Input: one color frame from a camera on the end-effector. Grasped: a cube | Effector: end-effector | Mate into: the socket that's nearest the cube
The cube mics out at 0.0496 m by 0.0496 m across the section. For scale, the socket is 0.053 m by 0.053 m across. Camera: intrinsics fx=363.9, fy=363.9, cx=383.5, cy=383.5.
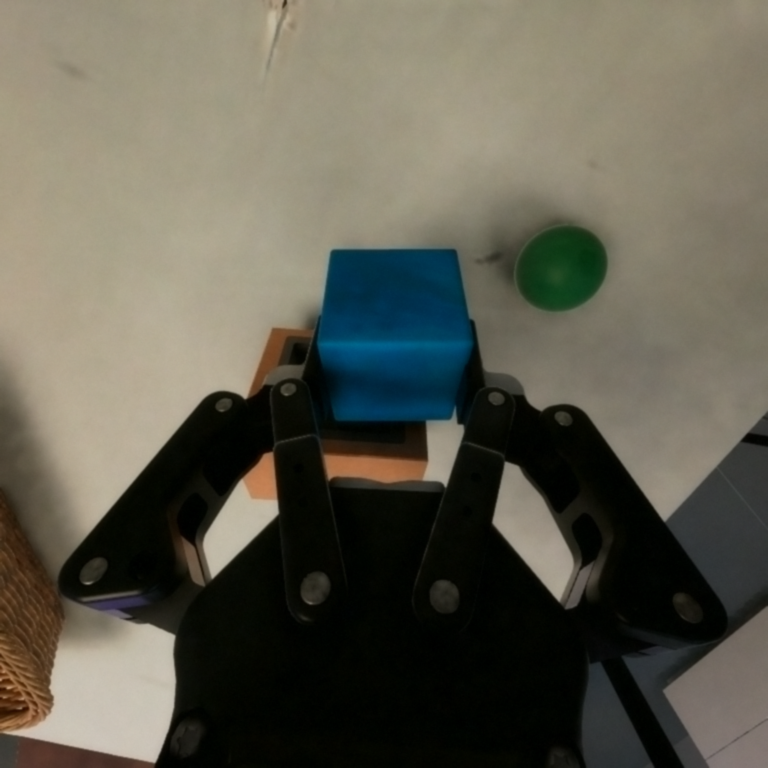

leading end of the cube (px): (392, 374)
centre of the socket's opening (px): (339, 383)
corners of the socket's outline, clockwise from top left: (294, 342), (395, 349), (394, 434), (270, 425)
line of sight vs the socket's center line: 41°
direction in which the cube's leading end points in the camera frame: [0.01, 0.57, 0.82]
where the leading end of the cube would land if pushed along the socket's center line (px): (390, 387)
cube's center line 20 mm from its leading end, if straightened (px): (396, 342)
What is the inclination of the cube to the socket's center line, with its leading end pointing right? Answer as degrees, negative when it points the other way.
5
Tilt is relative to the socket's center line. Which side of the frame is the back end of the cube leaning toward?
Left
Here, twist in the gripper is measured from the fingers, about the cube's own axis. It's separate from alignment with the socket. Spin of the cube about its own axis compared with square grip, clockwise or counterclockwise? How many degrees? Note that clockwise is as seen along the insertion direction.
3° counterclockwise
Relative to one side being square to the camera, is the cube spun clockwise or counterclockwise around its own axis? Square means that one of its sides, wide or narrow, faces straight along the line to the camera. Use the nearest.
counterclockwise
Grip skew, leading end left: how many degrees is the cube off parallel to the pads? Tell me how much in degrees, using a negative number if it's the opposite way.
0
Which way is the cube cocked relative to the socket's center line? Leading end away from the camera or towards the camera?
away
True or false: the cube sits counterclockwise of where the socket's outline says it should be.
True.
